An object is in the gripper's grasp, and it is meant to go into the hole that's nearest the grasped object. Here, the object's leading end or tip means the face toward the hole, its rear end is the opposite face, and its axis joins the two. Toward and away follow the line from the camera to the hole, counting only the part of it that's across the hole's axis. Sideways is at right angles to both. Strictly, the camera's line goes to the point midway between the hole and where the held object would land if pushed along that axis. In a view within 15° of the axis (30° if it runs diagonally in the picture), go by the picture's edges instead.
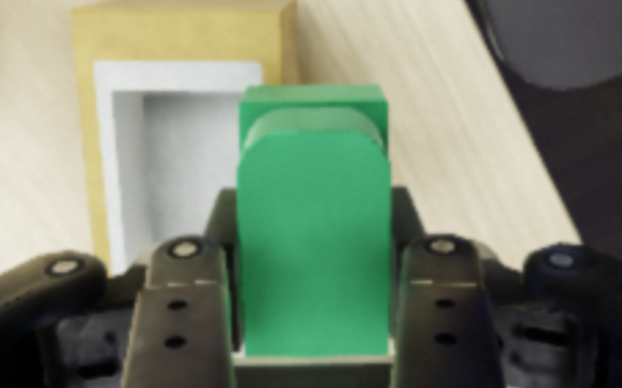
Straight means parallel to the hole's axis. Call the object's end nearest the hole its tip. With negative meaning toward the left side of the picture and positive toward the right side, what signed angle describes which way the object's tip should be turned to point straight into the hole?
+4°

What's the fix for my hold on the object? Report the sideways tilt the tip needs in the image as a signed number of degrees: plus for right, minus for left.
4°

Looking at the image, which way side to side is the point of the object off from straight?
Left

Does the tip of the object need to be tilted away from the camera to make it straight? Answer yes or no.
no

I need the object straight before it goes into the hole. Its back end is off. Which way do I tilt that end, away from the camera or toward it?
Away from the camera.

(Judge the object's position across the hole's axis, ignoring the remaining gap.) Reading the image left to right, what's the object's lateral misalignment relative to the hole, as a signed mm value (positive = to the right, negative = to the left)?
+29 mm

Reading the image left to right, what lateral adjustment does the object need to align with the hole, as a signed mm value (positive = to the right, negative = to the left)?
-29 mm

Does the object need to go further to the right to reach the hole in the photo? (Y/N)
N

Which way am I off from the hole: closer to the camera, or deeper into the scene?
Closer to the camera.

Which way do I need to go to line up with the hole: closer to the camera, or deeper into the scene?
Deeper into the scene.
